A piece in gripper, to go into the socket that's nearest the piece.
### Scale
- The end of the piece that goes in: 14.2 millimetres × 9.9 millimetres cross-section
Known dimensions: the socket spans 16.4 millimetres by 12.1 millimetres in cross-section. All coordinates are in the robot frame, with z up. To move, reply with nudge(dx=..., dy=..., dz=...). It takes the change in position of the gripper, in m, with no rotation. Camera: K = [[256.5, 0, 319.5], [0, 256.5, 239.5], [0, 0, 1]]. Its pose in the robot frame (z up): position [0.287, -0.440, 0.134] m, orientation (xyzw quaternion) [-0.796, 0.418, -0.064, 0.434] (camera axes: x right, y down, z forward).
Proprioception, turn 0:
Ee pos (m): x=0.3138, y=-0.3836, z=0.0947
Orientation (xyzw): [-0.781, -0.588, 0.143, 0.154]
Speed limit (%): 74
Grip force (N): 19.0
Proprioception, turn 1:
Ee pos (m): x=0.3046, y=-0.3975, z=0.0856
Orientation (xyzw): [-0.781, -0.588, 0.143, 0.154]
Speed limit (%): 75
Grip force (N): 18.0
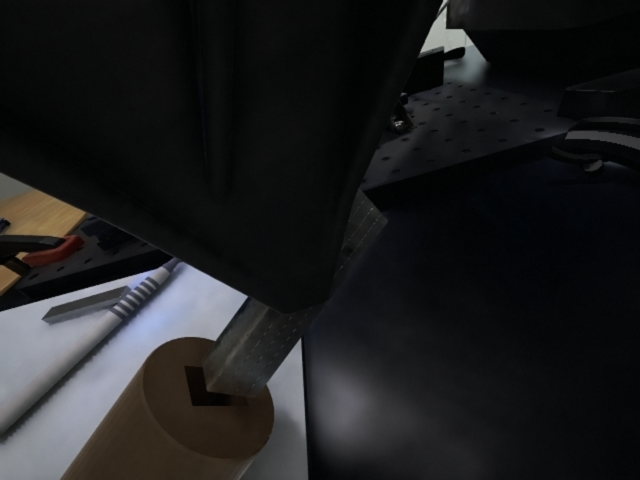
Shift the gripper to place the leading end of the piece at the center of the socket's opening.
nudge(dx=-0.0031, dy=0.0031, dz=-0.0021)
